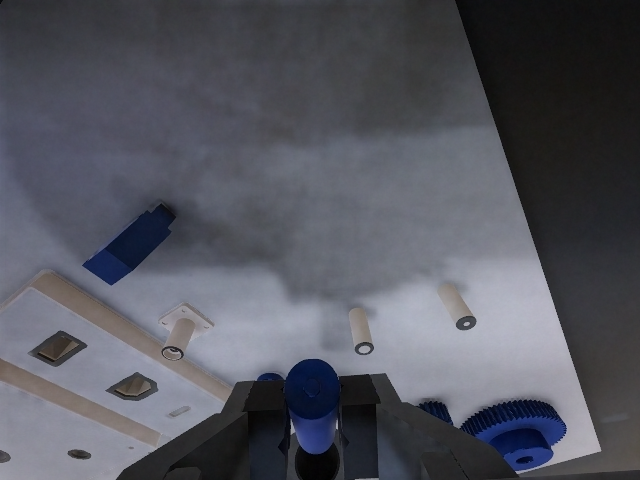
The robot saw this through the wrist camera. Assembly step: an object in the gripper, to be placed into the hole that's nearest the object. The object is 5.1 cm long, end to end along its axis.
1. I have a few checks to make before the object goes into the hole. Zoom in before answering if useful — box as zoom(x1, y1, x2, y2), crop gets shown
zoom(190, 230, 440, 480)
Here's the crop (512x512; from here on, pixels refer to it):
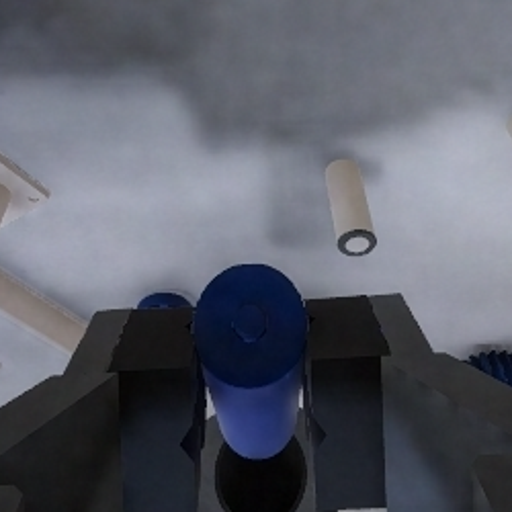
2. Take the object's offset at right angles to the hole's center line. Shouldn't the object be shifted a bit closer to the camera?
Yes
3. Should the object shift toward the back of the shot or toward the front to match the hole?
Toward the front
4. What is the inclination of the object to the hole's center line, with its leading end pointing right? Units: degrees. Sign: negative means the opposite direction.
0
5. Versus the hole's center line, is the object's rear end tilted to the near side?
Yes
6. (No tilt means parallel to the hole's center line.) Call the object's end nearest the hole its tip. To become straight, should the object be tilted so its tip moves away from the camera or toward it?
It should be tilted so its tip moves toward the camera.
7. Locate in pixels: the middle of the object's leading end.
(258, 410)
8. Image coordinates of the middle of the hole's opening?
(260, 470)
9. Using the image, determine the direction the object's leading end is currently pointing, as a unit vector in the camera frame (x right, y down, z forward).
[0.01, 0.70, 0.71]
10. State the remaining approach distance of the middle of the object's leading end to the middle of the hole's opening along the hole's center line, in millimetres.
14.8 mm
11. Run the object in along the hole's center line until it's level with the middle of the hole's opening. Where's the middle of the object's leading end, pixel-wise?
(260, 447)
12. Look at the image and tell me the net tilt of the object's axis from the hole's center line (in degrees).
14 degrees
